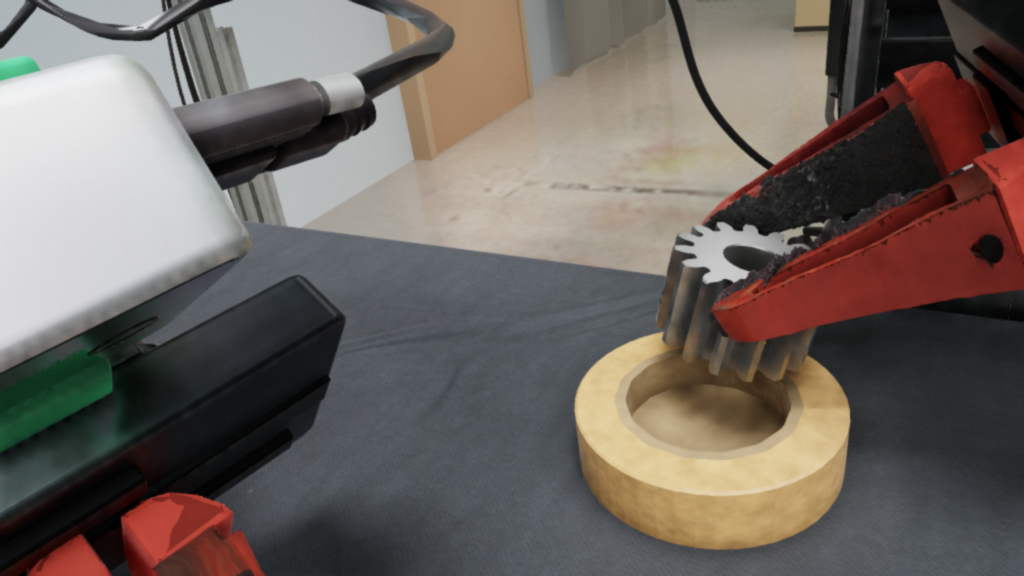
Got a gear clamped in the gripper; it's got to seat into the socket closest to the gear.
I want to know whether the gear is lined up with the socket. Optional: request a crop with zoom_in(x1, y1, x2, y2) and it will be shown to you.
zoom_in(530, 190, 840, 500)
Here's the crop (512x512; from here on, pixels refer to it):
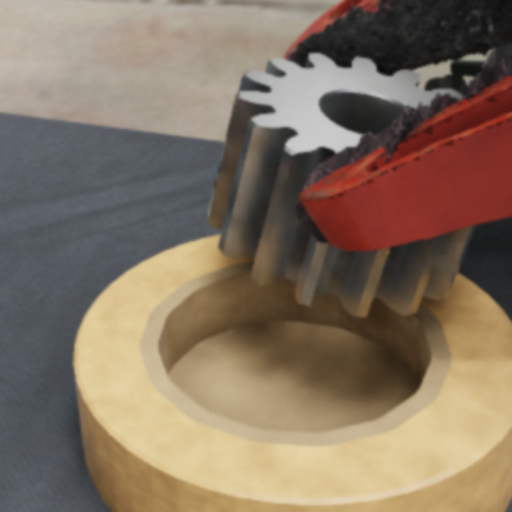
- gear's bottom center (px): (329, 240)
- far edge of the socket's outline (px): (292, 268)
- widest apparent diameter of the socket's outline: 272 px
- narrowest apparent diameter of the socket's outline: 162 px
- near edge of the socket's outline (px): (288, 432)
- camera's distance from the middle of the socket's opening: 21.3 cm
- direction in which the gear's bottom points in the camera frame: [-0.09, 0.84, 0.53]
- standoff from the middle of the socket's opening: 10.1 mm
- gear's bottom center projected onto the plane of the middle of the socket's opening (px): (329, 288)
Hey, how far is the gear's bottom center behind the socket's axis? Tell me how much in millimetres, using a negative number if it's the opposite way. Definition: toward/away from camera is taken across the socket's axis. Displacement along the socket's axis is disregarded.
16.0
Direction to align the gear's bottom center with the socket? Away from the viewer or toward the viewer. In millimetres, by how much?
toward, 16.0 mm
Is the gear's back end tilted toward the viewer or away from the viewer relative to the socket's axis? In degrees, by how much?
toward, 0.2 degrees
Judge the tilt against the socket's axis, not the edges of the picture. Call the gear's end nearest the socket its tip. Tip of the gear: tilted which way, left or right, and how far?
13.0° to the left
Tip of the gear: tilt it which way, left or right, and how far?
13.0° to the right
